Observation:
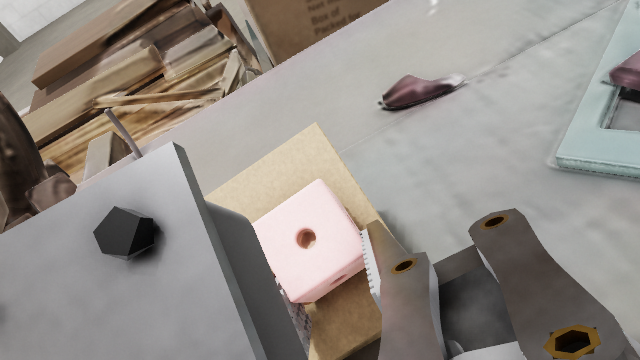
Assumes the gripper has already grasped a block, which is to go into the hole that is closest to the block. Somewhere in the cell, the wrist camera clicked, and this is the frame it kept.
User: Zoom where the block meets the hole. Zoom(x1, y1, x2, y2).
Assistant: zoom(250, 160, 450, 360)
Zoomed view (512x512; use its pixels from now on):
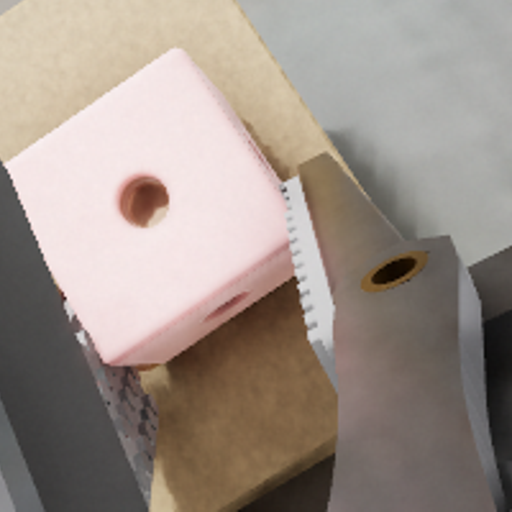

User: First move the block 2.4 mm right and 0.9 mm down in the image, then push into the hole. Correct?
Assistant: Not yet. That move goes the wrong way. Shift the block 2.4 mm left and 0.9 mm down in the image. Then guide it straight in.

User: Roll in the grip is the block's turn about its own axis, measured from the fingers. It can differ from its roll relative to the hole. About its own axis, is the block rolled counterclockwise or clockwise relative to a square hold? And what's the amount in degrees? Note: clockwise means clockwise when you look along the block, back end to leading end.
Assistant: 8 deg counterclockwise

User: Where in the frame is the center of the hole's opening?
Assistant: x=175, y=231

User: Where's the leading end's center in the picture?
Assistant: x=191, y=224

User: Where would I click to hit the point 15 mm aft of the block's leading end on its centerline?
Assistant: x=168, y=213

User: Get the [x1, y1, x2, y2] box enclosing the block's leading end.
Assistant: [60, 89, 329, 366]

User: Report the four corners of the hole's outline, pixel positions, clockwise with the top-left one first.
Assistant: x=43, y=201, x=207, y=92, x=316, y=263, x=142, y=376

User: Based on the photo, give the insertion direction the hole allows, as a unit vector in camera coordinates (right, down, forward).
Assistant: [0.23, 0.23, 0.95]

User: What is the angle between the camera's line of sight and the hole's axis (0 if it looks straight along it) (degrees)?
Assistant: 14

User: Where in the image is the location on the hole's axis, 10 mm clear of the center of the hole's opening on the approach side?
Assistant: x=159, y=224

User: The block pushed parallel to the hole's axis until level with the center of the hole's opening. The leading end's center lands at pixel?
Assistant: x=191, y=224
